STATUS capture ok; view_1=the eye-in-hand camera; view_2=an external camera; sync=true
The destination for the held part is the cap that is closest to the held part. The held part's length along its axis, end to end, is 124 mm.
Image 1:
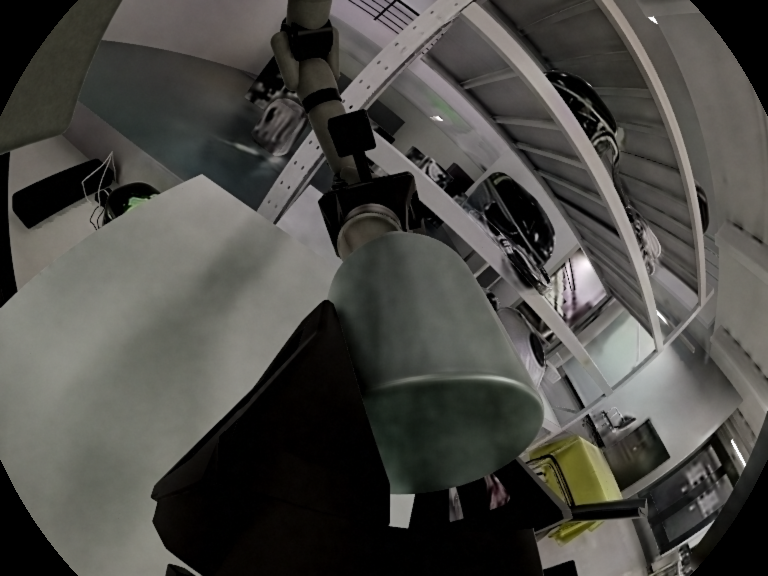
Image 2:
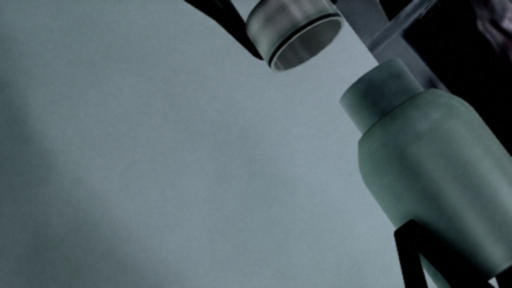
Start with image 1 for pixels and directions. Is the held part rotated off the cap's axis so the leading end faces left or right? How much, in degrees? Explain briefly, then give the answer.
Leading end at [396, 263]
50 mm back along its center line: [403, 309]
If it were straight, that would be at [402, 310]
The difference has a component of 1.9 px right
At about 2.12 px/mm, that's 1.9 / 2.12 = 0.9 mm
Its rear end leans asin(0.9 / 50) = 1° that way, so its leading end points left
Final answer: 1° left

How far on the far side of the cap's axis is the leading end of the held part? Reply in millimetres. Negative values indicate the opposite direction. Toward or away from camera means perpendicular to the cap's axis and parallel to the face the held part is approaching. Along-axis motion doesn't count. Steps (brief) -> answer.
Image 1: leading end at [396, 263], cap at [371, 245]
Image 2: leading end at [370, 81], cap at [307, 45]
Let g be the gap along the axis, d the offset away from image 1's camera, and s the offset to the right in image 1
s ≈ 16.8 mm
In image 1 it looks 9.8 mm out along the axis: 0.39 g + 0.92 d - 0.09 s = 9.8
In image 2 it looks 37.1 mm out along the axis: 0.95 g + 0.32 d + 0.03 s = 37.1
Solving: g = 40.1 mm, d = -4.7 mm
Final answer: -4.7

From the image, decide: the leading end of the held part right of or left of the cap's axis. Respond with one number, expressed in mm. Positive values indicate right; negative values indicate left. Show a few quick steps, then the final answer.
Leading end at [396, 263], cap at [371, 245]
Gap along the axis ≈ 40.3 mm
Pushed straight in, it lands at [393, 239]
Its miss has a component of 22.5 px right
Scale that way ≈ 1.34 px/mm
Offset = 22.5 / 1.34 = 16.8 mm
Final answer: 16.8
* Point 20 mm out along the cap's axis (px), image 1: [370, 256]
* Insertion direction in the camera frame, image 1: [-0.02, -0.52, 0.85]
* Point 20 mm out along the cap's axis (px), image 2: [326, 72]
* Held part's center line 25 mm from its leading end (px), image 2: [396, 116]
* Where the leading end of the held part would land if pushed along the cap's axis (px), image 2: [331, 26]
